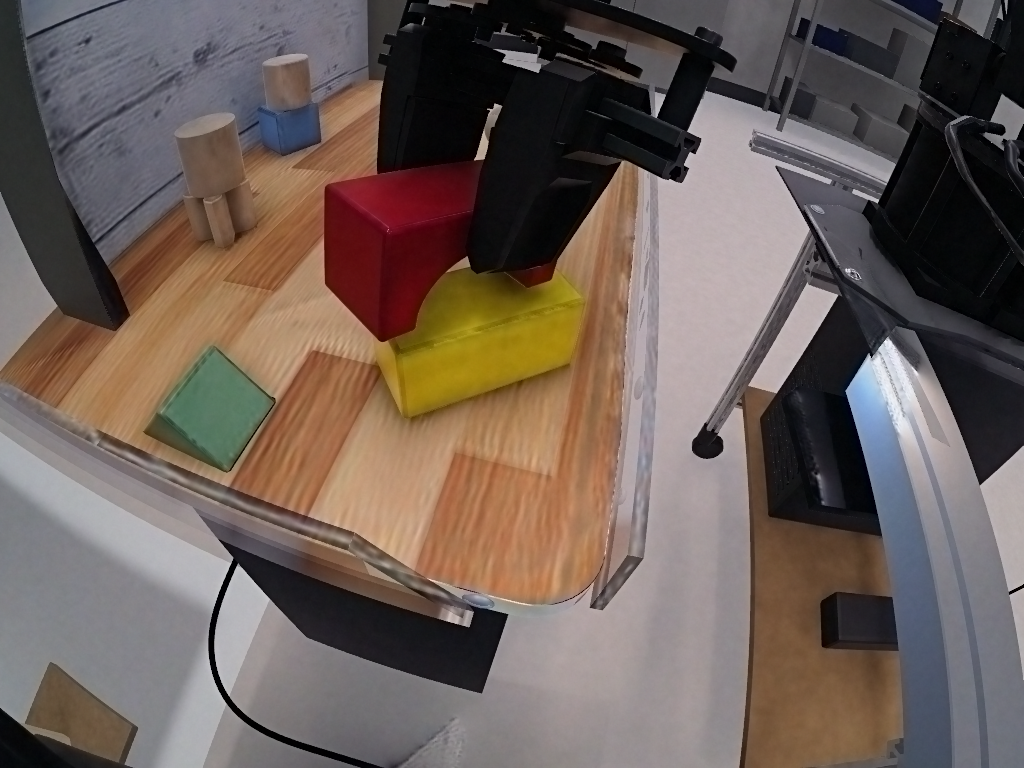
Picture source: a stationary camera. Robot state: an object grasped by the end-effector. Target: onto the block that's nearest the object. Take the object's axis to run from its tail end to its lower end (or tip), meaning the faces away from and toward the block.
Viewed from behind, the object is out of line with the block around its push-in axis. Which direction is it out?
Counterclockwise

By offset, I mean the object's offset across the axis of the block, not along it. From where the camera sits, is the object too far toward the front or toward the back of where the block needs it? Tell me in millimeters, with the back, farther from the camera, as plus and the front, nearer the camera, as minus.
-4 mm

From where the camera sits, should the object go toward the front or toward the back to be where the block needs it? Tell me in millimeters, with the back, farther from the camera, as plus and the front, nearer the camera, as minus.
+4 mm

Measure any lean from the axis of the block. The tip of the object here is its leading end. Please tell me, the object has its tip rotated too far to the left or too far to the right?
Too far to the left.

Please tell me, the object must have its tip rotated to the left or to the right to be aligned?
To the right.

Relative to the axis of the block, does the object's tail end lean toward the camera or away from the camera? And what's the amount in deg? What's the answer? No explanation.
Away, 5.6 degrees

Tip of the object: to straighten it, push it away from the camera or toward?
Away
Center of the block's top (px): (477, 293)
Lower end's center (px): (444, 281)
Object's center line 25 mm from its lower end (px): (456, 200)
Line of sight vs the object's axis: 58.0 degrees
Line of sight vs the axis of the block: 51.2 degrees
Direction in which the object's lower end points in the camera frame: [-0.19, 0.72, 0.67]
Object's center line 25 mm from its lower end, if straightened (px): (444, 204)
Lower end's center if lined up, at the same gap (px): (479, 274)
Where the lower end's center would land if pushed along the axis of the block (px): (444, 301)
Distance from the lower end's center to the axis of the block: 11 mm
